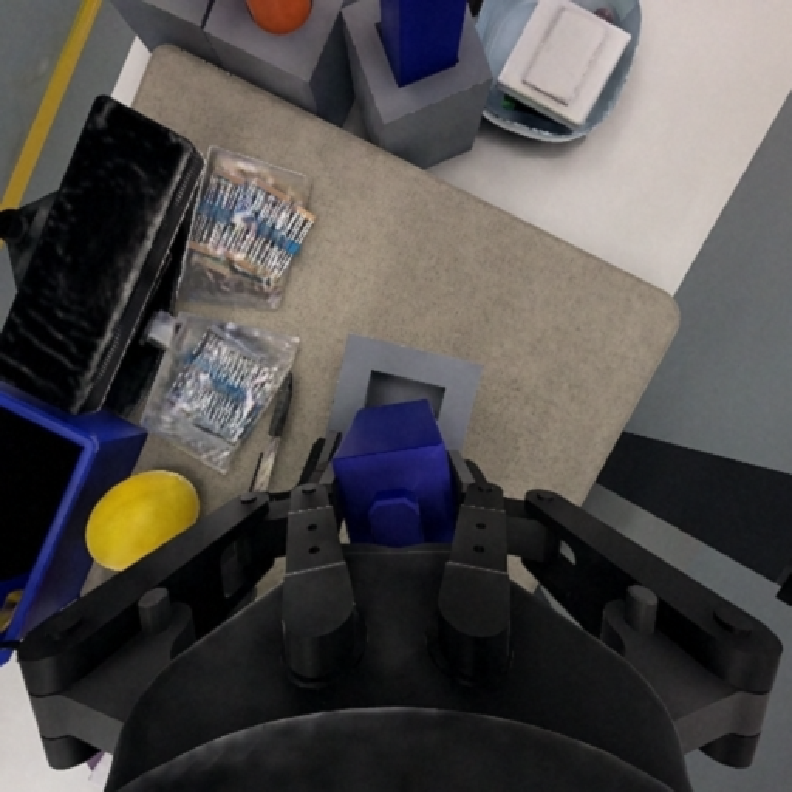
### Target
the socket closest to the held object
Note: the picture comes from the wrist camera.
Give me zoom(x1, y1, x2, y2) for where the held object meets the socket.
zoom(290, 310, 530, 550)
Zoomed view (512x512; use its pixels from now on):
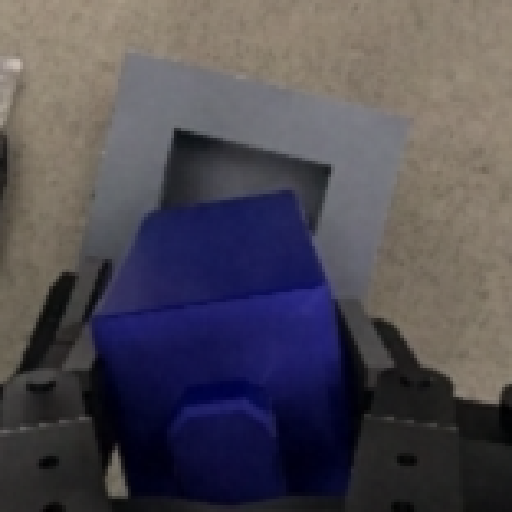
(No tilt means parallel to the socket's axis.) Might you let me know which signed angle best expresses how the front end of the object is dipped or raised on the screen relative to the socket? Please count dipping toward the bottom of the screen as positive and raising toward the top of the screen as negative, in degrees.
-8°
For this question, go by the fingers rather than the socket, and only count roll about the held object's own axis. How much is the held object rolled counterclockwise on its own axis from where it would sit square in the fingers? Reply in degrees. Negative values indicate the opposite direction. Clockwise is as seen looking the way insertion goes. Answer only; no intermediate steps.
+9
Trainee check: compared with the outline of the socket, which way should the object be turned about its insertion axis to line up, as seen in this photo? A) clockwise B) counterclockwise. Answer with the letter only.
A
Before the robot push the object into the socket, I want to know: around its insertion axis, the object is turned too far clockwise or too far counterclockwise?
Too far counterclockwise
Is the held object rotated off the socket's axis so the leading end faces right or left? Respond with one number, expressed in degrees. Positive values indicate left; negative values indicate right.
0
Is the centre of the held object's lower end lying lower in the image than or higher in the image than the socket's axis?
Lower
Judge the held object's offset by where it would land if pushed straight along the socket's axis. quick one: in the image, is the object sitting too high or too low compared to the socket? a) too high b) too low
b
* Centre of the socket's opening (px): (234, 225)
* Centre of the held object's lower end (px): (231, 271)
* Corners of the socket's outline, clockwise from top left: (174, 127), (333, 165), (293, 322), (137, 284)
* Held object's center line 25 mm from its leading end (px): (231, 303)
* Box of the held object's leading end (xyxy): [144, 188, 316, 350]
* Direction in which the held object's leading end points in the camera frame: [0.02, -0.21, 0.98]
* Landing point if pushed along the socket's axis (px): (232, 268)
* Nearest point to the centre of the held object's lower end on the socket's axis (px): (234, 227)
